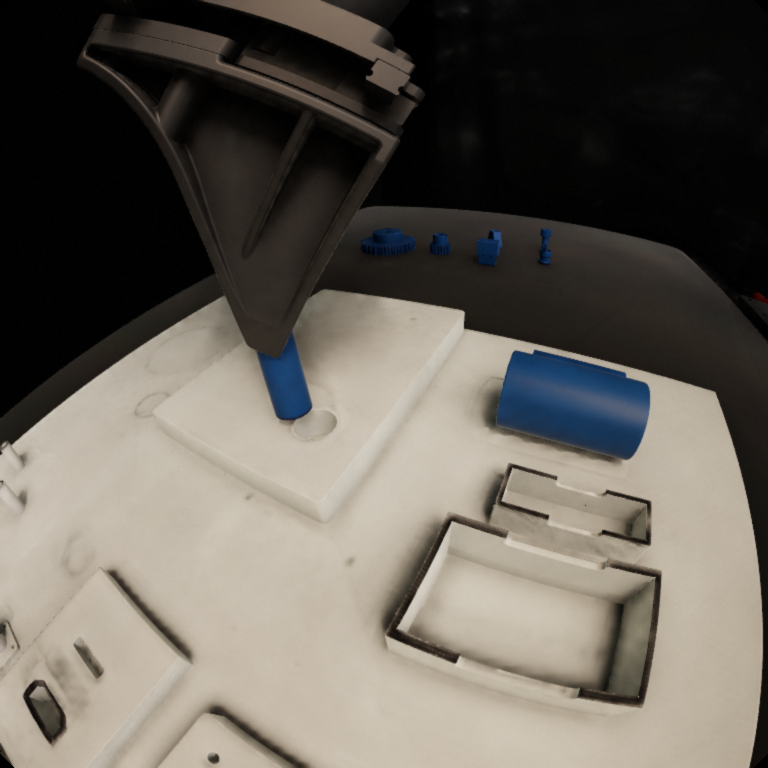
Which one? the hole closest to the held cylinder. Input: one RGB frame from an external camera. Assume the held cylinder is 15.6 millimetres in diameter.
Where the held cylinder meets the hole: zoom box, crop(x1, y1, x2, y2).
crop(220, 330, 350, 460)
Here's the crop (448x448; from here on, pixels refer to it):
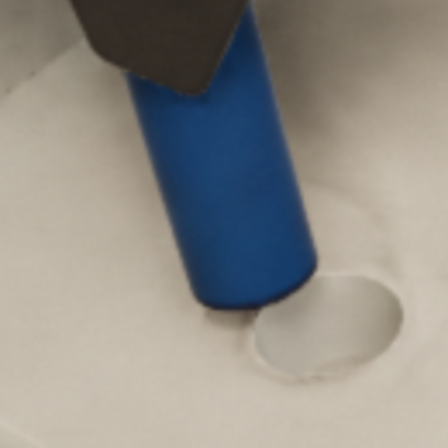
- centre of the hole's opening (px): (327, 322)
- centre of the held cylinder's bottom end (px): (255, 276)
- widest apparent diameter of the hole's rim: 150 px
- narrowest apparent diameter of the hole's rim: 98 px
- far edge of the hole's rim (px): (314, 276)
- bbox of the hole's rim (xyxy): [254, 273, 401, 375]
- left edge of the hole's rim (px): (254, 341)
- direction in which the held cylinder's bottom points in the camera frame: [0.13, 0.87, 0.48]
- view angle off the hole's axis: 49.1°
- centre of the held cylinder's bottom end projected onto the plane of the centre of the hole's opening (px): (259, 292)
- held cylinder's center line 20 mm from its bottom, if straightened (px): (218, 135)
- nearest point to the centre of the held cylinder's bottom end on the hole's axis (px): (323, 306)
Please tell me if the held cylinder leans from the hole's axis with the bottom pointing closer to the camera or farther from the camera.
closer
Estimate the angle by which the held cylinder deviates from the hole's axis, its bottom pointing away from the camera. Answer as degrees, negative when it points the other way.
-8.6
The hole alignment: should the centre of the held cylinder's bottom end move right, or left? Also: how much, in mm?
right, 6.8 mm
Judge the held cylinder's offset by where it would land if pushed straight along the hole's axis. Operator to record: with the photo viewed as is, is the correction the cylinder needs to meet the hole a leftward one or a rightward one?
Rightward
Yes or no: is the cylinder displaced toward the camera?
No
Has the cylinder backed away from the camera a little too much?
Yes
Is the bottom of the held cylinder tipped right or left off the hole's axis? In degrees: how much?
right, 1.7°
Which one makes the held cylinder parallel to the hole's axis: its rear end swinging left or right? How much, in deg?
right, 1.7°
